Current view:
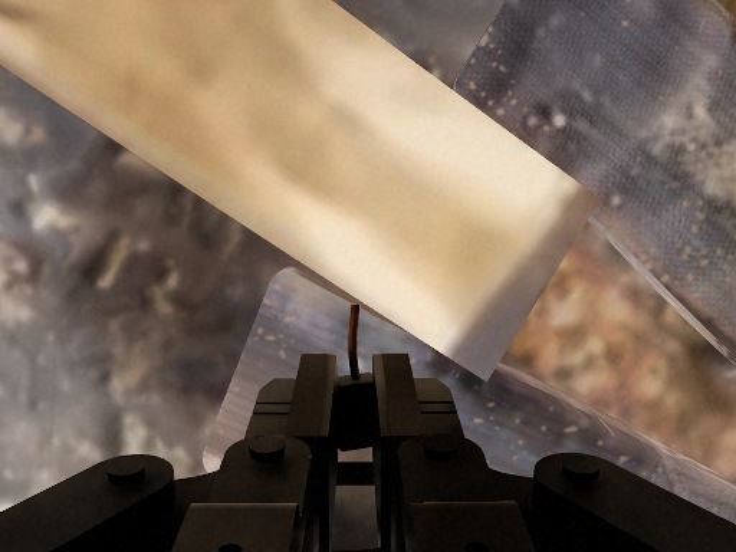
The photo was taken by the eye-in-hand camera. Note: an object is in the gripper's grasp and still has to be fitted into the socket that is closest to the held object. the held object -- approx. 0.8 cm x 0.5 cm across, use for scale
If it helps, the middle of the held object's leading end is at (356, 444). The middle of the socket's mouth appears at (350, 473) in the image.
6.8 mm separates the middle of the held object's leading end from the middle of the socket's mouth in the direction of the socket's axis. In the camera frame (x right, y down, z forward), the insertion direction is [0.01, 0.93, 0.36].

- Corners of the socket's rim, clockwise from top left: (324, 461), (378, 461), (378, 485), (322, 485)
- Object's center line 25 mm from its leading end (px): (355, 324)
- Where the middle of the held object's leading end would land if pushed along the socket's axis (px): (356, 473)

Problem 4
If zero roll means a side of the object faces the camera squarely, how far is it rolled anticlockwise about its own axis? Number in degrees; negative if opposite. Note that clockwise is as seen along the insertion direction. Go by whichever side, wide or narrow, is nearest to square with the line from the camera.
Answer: 18

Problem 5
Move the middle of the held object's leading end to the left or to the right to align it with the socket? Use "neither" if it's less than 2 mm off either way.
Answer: neither

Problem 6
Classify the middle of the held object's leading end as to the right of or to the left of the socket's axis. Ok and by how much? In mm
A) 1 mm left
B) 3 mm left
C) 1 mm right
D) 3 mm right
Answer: C

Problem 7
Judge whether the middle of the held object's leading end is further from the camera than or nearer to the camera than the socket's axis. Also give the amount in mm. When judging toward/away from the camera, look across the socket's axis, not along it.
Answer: 0 mm

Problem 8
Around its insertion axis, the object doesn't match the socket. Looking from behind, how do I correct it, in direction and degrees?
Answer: Clockwise by 19°

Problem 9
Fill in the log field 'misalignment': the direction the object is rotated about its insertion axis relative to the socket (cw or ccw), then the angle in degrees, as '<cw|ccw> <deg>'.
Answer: ccw 19

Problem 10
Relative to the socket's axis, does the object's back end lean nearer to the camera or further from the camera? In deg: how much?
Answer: Further, 5 degrees

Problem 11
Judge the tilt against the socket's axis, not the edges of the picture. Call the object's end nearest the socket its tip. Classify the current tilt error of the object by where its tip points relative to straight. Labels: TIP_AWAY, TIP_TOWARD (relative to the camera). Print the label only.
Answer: TIP_TOWARD

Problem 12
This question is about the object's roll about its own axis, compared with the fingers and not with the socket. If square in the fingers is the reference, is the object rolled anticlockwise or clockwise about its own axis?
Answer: Anticlockwise

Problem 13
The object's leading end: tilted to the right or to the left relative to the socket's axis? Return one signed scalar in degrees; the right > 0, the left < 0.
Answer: -1
